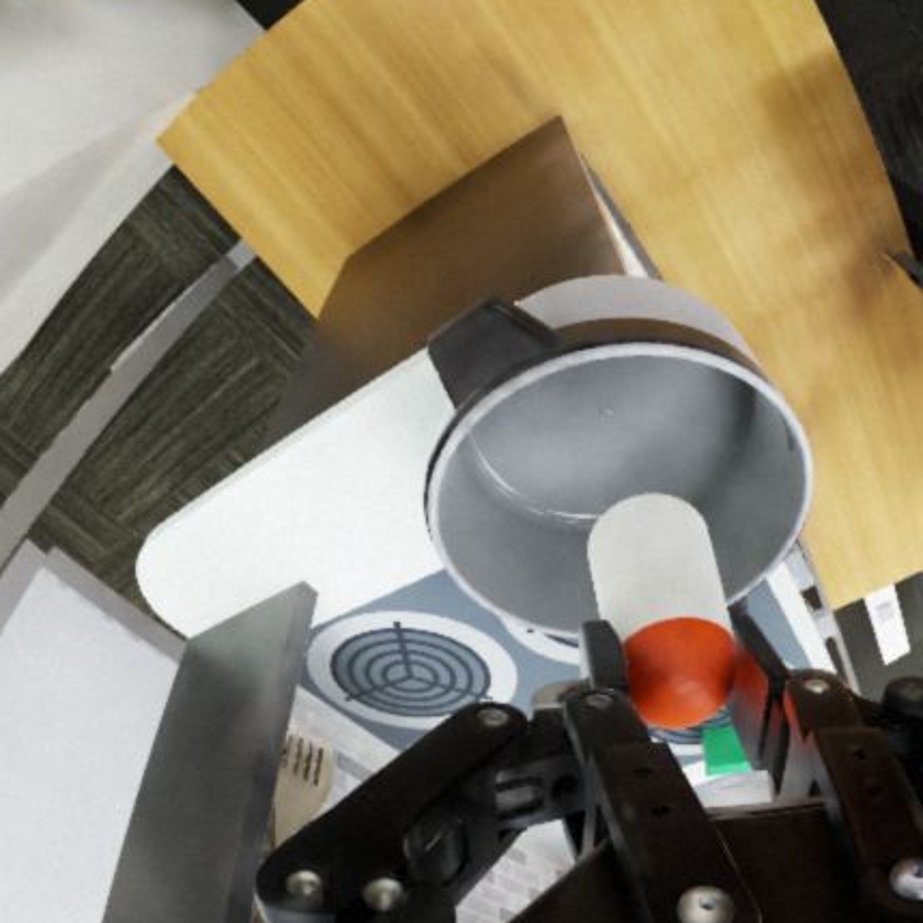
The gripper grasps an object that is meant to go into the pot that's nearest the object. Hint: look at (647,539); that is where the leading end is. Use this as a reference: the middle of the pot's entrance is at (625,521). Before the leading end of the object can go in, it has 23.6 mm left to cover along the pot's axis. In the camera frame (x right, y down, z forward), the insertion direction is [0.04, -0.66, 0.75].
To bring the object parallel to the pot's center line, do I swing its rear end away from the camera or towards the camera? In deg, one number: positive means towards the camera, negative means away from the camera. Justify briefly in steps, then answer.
If it were straight, the object would be seen about 46° from end-on
It's seen about 38° from end-on
Its rear end leans 46 - 38 = 8° towards the camera, so its leading end points away from the camera
Answer: -8
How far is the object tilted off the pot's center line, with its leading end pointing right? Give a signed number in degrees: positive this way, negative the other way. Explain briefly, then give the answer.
Leading end at (647,539)
50 mm back along its center line: (676,675)
If it were straight, that would be at (673,693)
The difference has a component of 4.9 px right
At about 4.39 px/mm, that's 4.9 / 4.39 = 1.1 mm
Its rear end leans asin(1.1 / 50) = 1° that way, so its leading end points left
Answer: -1
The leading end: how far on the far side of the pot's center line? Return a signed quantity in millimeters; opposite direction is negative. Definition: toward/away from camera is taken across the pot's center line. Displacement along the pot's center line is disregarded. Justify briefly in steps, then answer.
Leading end at (647,539), pot at (625,521)
Gap along the axis ≈ 23.6 mm
Pushed straight in, it lands at (636,484)
Its miss has a component of 34.4 px towards the camera
Scale that way ≈ 2.38 px/mm
Offset = 34.4 / 2.38 = 14.5 mm
Answer: -14.5
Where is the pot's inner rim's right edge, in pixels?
(807,485)
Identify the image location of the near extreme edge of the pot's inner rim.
(592,361)
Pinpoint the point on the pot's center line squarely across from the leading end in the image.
(634,577)
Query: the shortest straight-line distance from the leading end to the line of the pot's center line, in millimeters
15.4 mm
